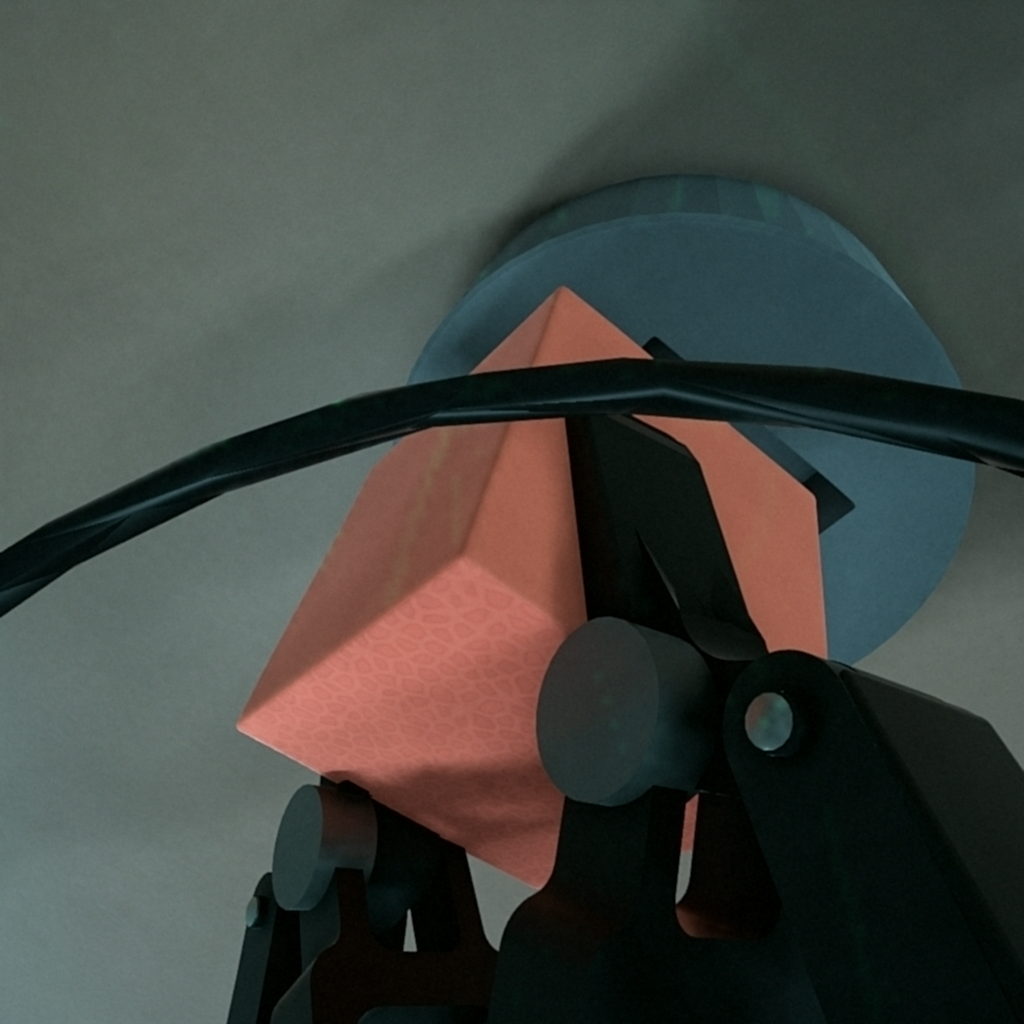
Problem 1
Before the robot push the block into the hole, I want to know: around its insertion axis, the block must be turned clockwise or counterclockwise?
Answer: Counterclockwise

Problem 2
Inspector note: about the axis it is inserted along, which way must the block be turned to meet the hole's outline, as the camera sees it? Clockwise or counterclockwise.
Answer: counterclockwise

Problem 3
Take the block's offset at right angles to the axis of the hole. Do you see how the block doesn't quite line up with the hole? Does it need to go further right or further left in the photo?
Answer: It needs to go further right.

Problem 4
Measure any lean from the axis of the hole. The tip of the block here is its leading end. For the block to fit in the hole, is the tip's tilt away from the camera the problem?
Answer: No

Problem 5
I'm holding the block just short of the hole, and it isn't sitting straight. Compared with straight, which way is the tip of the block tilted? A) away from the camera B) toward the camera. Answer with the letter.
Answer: B

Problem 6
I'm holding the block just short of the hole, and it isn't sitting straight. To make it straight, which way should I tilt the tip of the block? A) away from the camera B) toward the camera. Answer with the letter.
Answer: A

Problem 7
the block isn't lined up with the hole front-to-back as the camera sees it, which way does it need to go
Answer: back, away from the camera

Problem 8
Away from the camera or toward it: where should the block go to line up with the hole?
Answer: Away from it
